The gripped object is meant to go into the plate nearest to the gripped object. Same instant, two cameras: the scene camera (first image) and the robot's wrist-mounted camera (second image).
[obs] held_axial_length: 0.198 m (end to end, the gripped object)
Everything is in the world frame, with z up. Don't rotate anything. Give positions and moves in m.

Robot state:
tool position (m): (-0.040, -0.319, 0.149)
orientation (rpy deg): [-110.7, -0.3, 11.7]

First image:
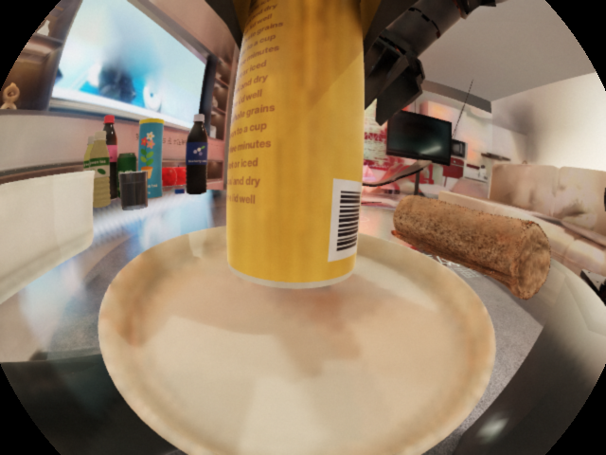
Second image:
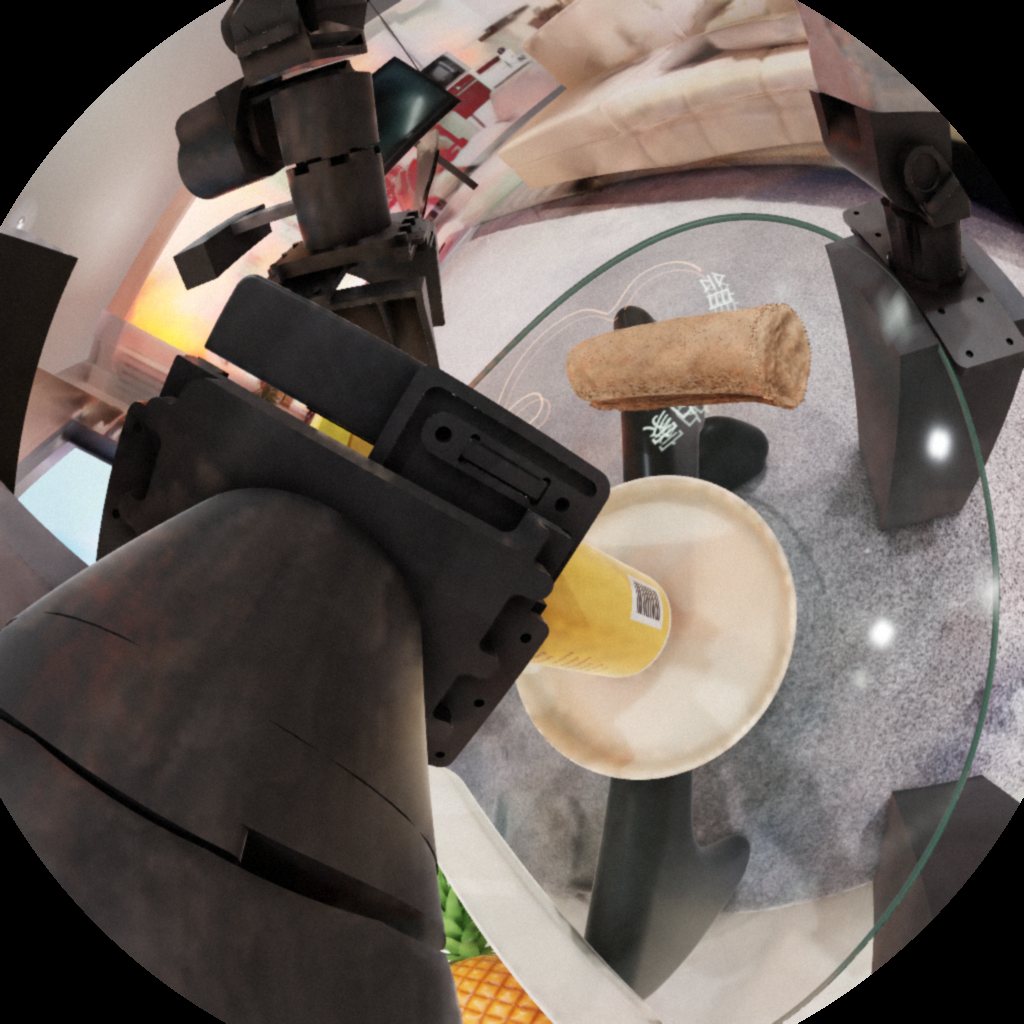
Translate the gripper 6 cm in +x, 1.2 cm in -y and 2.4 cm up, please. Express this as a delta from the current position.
(0.060, -0.012, 0.024)

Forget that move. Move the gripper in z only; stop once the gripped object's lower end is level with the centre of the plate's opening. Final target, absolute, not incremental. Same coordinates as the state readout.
(-0.040, -0.319, 0.145)
